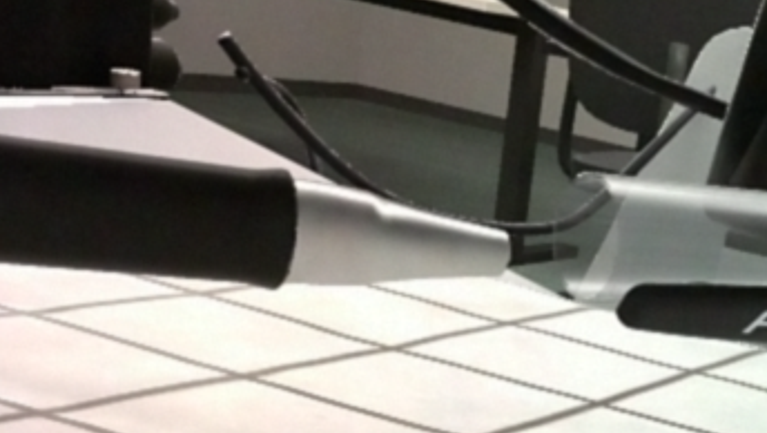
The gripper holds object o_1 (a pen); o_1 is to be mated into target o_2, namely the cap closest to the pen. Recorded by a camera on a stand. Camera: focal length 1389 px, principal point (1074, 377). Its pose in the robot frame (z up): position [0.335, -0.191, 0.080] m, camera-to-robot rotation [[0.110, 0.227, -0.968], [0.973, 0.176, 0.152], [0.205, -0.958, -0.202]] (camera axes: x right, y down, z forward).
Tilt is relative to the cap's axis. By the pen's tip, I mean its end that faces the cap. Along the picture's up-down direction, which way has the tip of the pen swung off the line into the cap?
Downward

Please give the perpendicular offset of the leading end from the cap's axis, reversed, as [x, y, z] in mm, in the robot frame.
[5.5, 4.9, 3.2]

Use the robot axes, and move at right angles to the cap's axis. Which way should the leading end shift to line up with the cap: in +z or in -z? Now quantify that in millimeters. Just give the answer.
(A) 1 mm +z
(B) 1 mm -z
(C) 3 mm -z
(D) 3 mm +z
D

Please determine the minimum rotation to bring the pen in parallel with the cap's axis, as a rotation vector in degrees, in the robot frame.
[1, 1, 10]

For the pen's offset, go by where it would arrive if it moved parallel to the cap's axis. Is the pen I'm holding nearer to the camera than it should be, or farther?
It's farther than it should be.

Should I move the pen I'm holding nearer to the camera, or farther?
I should move it nearer.

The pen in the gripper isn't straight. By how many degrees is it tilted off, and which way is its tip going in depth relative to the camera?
10°, tip toward the camera

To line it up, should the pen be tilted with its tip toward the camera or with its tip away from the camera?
Tilt it 10° with its tip away from the camera.
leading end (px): (505, 253)
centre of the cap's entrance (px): (585, 237)
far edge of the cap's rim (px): (554, 235)
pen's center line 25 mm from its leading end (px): (119, 212)
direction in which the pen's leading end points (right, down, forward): [0.77, 0.05, 0.64]
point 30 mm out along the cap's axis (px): (120, 205)
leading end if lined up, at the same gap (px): (557, 235)
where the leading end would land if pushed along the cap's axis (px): (532, 255)
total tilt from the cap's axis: 10°
